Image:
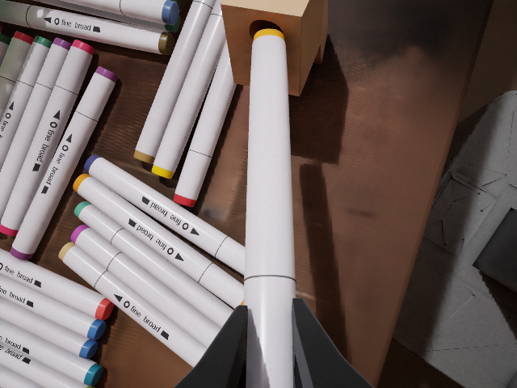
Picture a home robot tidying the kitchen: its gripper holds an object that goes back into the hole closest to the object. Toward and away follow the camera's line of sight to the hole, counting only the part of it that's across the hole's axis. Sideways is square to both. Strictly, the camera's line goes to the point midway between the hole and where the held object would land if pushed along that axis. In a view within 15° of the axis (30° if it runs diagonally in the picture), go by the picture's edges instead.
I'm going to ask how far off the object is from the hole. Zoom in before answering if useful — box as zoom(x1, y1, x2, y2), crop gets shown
zoom(200, 0, 330, 130)
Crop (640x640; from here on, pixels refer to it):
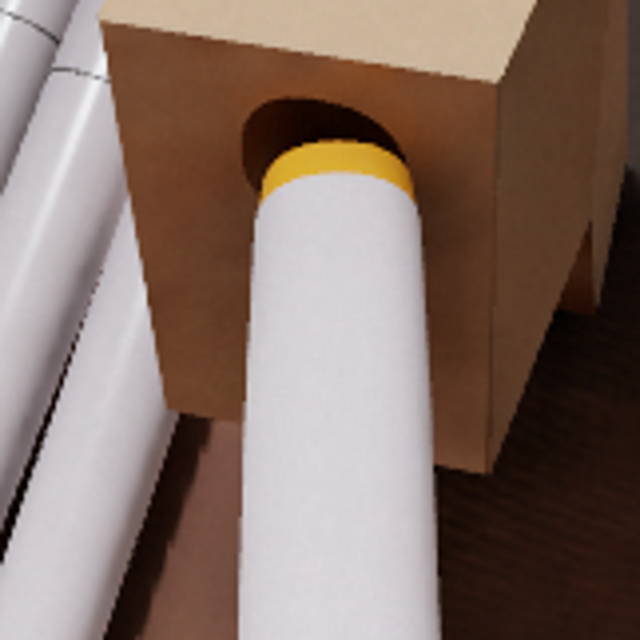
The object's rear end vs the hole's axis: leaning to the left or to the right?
right
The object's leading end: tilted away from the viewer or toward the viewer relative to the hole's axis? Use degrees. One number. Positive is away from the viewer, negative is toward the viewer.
8
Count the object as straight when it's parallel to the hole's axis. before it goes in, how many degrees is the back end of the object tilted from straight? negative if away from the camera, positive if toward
+8°
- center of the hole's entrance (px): (324, 169)
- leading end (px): (337, 193)
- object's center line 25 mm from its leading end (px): (337, 385)
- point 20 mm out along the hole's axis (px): (252, 312)
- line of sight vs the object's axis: 38 deg
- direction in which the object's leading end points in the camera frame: [0.01, -0.87, 0.49]
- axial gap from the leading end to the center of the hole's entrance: 3 mm
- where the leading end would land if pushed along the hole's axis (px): (346, 174)
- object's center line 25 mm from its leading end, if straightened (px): (246, 378)
